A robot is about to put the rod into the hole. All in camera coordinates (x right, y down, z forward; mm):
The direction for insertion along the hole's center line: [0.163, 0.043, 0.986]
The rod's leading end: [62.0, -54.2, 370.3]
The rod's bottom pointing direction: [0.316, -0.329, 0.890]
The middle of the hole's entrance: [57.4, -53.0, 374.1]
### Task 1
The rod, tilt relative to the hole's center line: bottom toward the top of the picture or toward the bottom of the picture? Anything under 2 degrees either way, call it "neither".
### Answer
Up

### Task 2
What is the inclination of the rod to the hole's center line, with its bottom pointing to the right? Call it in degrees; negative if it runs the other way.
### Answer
+9.8

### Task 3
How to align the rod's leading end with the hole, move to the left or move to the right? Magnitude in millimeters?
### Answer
5.2 mm left

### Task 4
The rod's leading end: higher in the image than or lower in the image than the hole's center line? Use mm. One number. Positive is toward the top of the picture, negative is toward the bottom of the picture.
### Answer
+1.1
